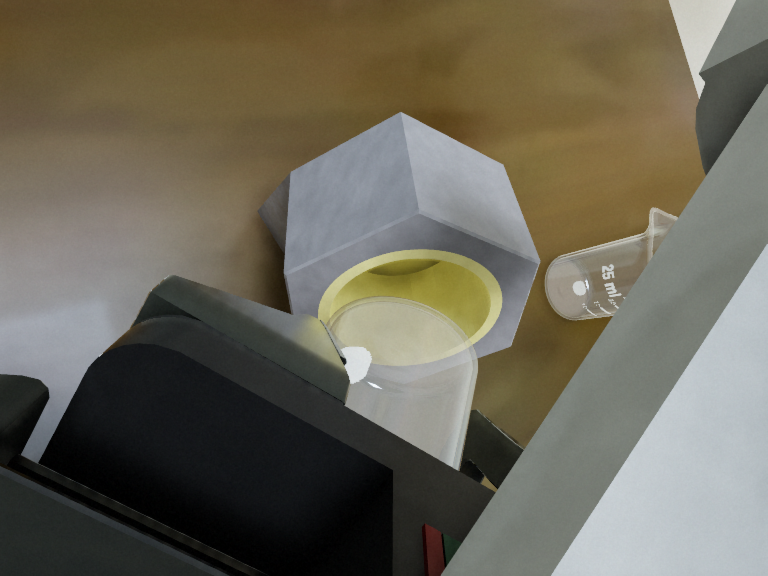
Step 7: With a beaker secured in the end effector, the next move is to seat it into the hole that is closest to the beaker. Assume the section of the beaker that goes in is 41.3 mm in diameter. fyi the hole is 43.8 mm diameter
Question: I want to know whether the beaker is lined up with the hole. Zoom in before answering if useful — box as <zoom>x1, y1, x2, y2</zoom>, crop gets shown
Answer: <zoom>270, 150, 570, 450</zoom>
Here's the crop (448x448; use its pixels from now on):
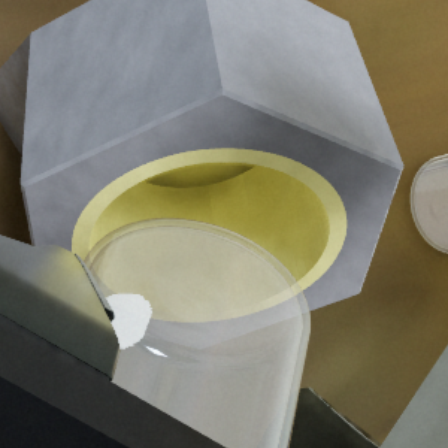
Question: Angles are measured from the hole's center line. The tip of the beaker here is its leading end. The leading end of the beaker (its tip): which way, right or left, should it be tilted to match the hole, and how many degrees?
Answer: Left, 20°
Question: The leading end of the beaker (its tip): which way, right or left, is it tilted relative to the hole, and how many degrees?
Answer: Right, 20°
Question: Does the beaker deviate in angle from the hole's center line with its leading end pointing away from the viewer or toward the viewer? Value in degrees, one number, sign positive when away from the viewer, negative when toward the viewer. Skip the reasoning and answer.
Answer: 6
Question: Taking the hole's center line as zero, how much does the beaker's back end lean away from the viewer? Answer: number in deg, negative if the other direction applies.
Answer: -6
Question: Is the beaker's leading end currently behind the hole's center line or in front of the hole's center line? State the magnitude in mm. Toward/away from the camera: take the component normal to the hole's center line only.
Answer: 3 mm behind
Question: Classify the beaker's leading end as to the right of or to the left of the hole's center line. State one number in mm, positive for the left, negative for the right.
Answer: 3
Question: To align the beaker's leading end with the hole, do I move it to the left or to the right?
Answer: Right
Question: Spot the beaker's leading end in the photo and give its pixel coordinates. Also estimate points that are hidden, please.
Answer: (198, 290)
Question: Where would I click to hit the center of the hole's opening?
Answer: (209, 246)
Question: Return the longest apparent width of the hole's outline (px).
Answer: 242
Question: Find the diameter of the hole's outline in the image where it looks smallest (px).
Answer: 148
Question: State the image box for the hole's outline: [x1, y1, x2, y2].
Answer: [89, 162, 329, 313]
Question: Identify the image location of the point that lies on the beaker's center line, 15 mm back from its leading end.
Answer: (175, 359)
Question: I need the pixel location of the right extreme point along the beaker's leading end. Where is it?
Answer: (307, 305)
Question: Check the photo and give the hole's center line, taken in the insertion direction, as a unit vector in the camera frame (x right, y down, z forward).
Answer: [-0.08, -0.75, 0.66]
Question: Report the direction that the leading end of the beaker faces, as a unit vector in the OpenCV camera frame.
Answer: [0.27, -0.68, 0.68]
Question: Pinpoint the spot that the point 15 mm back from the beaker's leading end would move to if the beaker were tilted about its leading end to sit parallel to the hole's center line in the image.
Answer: (207, 365)
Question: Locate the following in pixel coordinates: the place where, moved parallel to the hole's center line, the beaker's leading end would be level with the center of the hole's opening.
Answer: (194, 257)
